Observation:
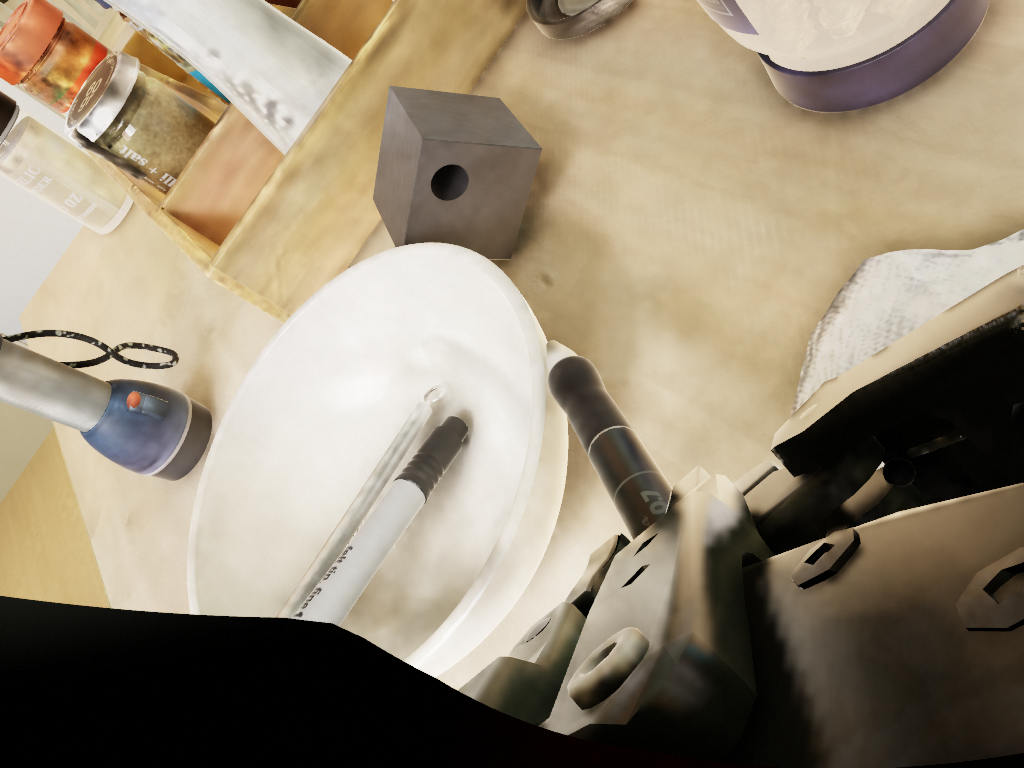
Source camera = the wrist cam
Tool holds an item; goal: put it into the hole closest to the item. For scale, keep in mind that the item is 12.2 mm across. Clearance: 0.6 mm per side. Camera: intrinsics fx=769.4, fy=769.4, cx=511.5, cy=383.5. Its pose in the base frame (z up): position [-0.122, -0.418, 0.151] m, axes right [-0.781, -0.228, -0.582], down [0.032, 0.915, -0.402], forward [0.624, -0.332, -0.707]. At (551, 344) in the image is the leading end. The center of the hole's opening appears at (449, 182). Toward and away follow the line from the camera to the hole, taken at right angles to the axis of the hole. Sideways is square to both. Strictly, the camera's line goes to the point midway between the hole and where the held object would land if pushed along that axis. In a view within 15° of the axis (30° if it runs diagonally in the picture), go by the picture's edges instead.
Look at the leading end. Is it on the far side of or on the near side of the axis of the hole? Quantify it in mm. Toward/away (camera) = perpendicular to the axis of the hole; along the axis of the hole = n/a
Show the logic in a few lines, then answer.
Leading end at (551, 344), hole at (449, 182)
Gap along the axis ≈ 92.9 mm
Pushed straight in, it lands at (444, 173)
Its miss has a component of 11.2 px to the near side
Scale that way ≈ 2.56 px/mm
Offset = 11.2 / 2.56 = 4.4 mm
Answer: near side, 4.4 mm
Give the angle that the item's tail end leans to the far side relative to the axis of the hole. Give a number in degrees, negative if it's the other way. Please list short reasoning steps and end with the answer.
If it were straight, the item would be seen about 47° from end-on
It's seen about 34° from end-on
Its tail end leans 47 - 34 = 13° to the near side, so its leading end points to the far side
Answer: -13
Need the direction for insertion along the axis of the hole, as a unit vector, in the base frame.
[0.67, -0.74, 0.00]
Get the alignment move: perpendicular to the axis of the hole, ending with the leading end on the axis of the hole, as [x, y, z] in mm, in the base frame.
[0.8, 0.7, -4.2]
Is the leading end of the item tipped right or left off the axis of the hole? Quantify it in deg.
right, 1 deg
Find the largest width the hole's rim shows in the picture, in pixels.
40 px
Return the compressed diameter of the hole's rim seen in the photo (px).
34 px
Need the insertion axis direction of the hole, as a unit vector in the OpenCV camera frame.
[-0.36, -0.66, 0.67]
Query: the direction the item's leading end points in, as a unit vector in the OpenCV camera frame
[-0.25, -0.52, 0.81]
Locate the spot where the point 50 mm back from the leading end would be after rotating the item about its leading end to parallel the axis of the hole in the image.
(642, 489)
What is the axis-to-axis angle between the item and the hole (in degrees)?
13 deg
